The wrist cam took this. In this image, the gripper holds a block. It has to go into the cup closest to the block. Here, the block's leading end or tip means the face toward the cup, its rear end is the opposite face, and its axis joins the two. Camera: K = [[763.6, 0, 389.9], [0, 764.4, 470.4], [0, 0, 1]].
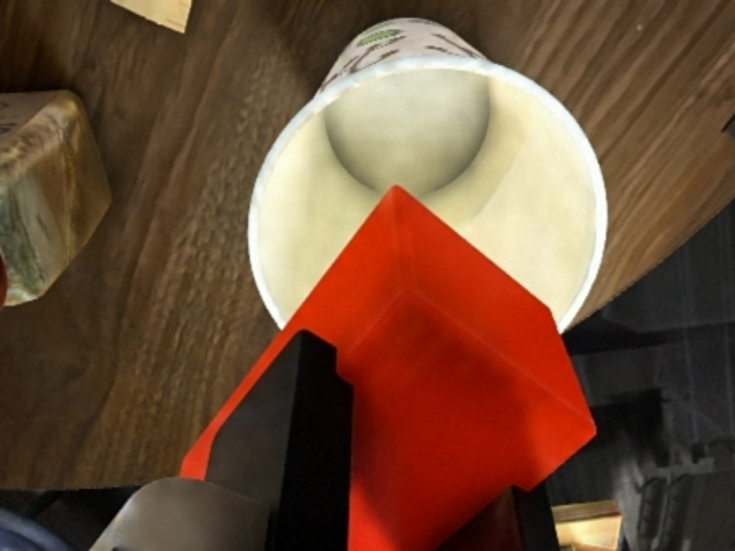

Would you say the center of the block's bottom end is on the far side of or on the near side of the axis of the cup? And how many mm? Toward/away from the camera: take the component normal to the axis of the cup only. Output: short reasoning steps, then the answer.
Leading end at x=355, y=388, cup at x=428, y=252
Gap along the axis ≈ 80.5 mm
Pushed straight in, it lands at x=356, y=186
Its miss has a component of 72.3 px to the near side
Scale that way ≈ 4.03 px/mm
Offset = 72.3 / 4.03 = 17.9 mm
=> 17.9 mm to the near side
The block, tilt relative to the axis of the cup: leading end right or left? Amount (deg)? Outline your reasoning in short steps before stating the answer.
Leading end at x=355, y=388
20 mm back along its center line: x=356, y=475
If it were straight, that would be at x=354, y=475
The difference has a component of 1.8 px right
At about 7.45 px/mm, that's 1.8 / 7.45 = 0.2 mm
Its rear end leans asin(0.2 / 20) = 1° that way, so its leading end points left
=> 1° left
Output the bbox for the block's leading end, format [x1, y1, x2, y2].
[180, 180, 556, 532]
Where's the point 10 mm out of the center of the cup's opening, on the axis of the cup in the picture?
x=431, y=271
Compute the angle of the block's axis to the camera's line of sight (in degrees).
36
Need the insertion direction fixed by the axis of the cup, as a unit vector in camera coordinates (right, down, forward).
[-0.03, -0.66, 0.75]
